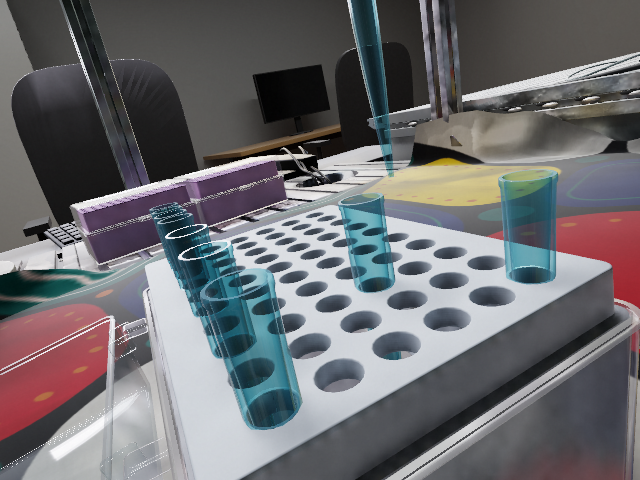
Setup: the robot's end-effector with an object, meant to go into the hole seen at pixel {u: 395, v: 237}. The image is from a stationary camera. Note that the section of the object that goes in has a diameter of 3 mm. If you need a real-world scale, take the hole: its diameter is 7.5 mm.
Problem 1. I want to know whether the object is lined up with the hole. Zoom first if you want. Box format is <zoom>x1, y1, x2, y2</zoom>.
<zoom>270, 50, 500, 280</zoom>
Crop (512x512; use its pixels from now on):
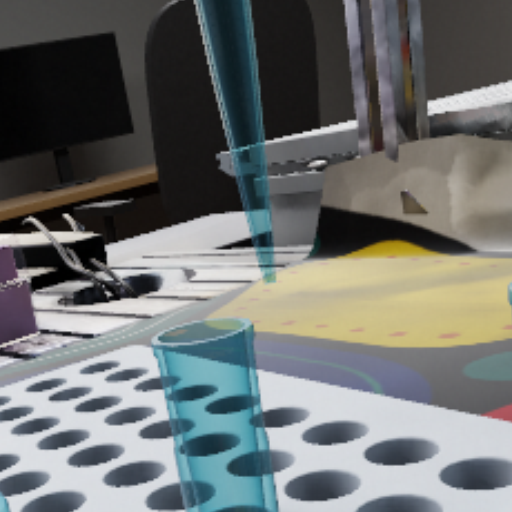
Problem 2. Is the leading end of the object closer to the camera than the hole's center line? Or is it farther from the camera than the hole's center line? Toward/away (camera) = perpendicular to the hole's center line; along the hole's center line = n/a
Farther
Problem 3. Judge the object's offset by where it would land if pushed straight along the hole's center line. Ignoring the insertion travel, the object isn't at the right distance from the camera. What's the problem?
It's too far from the camera.
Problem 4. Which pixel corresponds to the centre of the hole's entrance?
[279, 416]
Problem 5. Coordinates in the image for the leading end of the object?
[270, 282]
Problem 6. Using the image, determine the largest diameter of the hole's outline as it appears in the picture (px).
61
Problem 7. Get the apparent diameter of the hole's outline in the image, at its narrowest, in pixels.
19
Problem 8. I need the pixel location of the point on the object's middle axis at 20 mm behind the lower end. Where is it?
[242, 119]
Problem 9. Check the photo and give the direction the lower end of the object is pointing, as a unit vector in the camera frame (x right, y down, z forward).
[0.22, 0.93, 0.29]
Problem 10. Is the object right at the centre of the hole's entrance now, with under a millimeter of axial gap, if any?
No
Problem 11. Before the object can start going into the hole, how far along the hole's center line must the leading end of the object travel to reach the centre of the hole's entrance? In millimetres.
16 mm
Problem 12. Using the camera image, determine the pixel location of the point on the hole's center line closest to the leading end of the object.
[259, 292]
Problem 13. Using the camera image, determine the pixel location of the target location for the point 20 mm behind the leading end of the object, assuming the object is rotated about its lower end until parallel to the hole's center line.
[243, 118]
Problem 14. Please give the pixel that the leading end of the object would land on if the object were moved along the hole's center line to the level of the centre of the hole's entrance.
[289, 401]
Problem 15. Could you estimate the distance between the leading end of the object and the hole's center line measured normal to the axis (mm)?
6
